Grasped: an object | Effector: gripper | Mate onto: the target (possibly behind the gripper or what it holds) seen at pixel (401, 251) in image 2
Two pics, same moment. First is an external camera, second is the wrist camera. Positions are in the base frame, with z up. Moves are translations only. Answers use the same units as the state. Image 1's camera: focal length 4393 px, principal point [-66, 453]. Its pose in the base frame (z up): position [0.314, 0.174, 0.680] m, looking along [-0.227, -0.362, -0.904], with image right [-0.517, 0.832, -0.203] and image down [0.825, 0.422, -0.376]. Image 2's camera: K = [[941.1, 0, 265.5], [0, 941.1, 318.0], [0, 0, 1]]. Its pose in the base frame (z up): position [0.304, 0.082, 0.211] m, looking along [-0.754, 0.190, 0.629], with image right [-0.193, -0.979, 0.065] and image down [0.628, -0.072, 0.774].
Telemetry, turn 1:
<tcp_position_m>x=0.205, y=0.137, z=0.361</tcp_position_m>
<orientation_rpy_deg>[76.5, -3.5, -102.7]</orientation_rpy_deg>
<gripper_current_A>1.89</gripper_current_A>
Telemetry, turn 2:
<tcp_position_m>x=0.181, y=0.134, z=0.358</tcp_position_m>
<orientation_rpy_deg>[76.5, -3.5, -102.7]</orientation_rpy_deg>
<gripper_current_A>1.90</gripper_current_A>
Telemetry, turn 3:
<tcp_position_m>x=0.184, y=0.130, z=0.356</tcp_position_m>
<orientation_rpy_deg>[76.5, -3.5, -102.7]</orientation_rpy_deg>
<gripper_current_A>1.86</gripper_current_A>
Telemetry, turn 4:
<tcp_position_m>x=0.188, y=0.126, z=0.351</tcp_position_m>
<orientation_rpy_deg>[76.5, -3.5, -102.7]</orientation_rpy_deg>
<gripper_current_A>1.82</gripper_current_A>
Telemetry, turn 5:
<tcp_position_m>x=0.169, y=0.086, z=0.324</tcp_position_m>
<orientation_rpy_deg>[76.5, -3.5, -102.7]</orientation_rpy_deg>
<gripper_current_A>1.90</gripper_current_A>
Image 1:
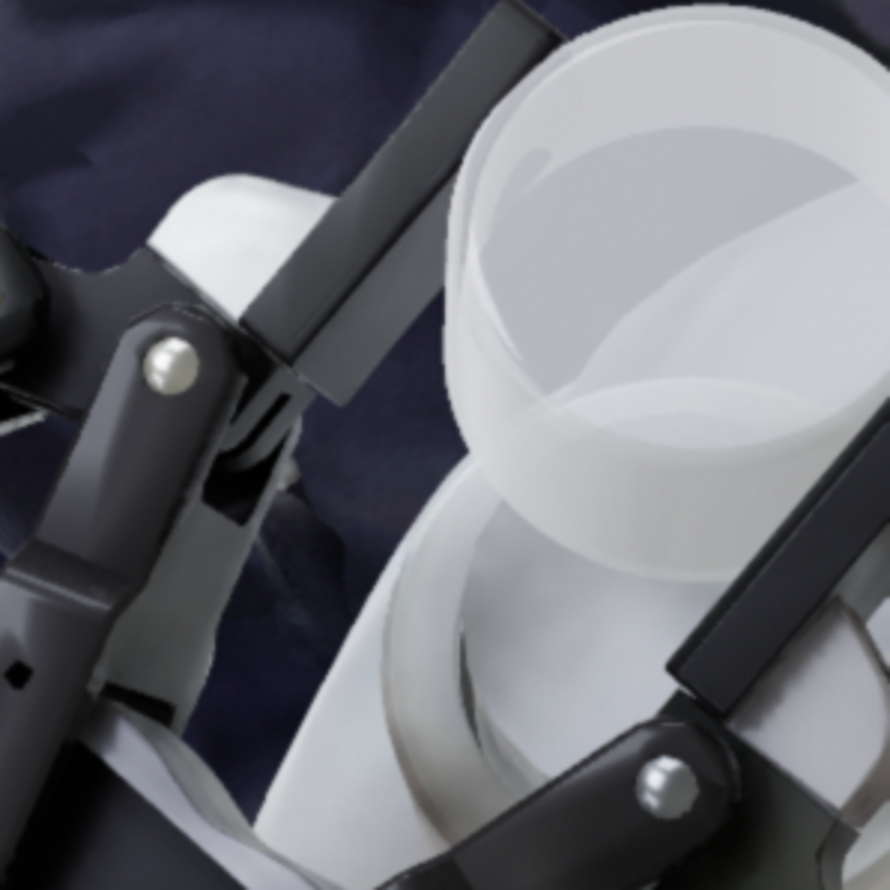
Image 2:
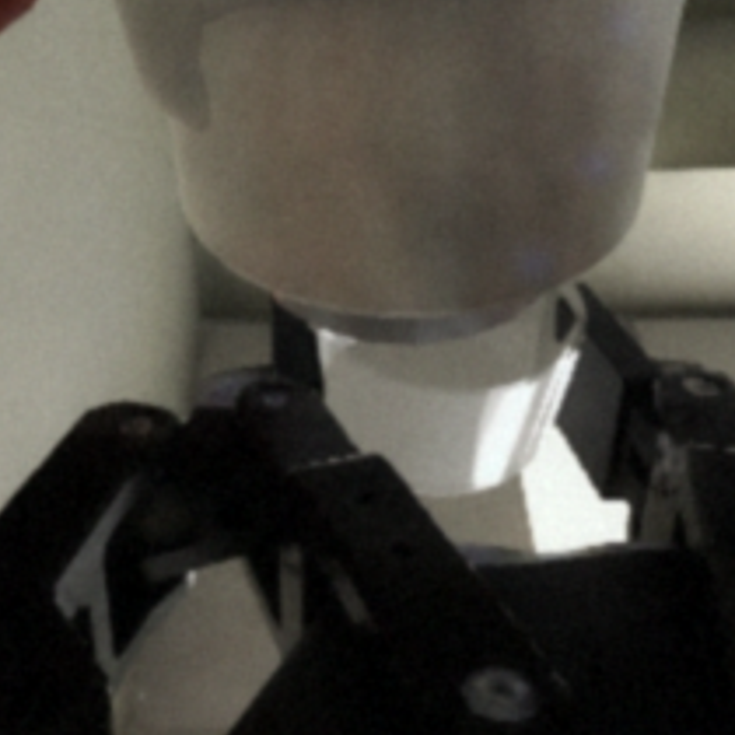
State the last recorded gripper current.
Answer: 1.90 A
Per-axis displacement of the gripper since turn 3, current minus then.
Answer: x=-0.015, y=-0.044, z=-0.032
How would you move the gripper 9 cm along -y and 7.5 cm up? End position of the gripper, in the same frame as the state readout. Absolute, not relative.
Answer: x=0.169, y=-0.004, z=0.399
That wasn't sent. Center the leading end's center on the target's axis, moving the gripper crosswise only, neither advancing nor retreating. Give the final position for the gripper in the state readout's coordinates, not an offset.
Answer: x=0.186, y=0.092, z=0.324
